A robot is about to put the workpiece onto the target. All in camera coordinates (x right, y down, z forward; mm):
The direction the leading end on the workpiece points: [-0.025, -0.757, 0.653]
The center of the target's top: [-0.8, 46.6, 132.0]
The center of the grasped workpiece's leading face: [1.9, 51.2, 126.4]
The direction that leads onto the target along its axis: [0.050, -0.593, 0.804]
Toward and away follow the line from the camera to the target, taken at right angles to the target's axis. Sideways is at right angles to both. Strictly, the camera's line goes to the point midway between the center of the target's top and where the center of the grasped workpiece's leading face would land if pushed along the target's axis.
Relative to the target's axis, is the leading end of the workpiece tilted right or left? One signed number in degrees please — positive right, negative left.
-5

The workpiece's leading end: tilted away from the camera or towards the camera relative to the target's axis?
Towards

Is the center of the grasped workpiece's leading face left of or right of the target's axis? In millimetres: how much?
Right, 3.0 mm

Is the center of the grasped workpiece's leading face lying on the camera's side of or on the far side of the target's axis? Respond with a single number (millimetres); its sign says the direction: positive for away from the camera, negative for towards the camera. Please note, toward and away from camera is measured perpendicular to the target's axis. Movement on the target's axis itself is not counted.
0.3
